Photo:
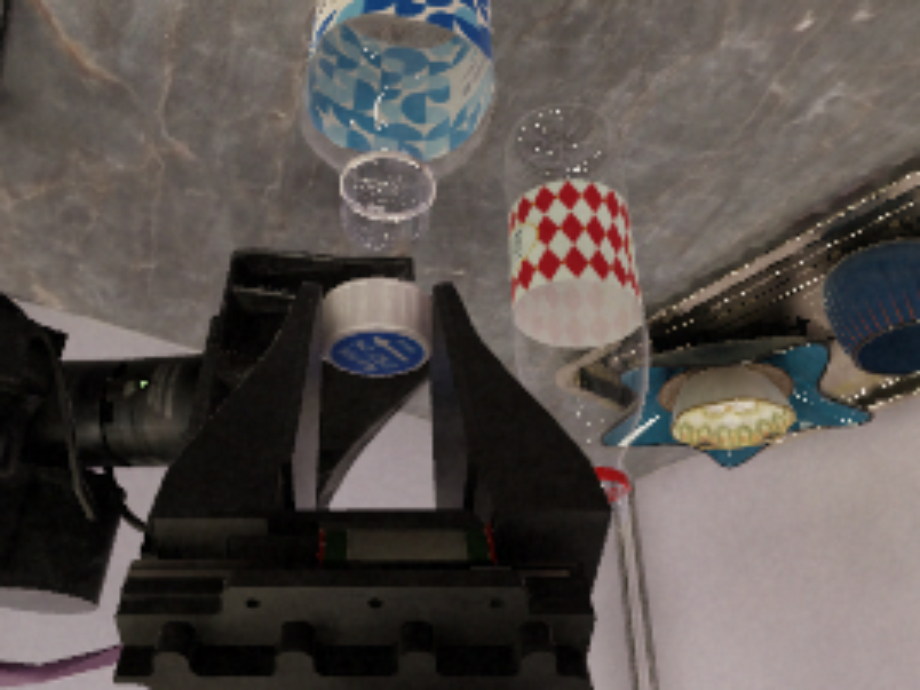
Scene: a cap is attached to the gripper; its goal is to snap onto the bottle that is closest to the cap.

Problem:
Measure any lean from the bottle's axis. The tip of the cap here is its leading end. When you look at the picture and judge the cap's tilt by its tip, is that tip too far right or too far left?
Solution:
The tip is too far left.

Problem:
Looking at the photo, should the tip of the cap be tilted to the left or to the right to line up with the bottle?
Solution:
To the right.
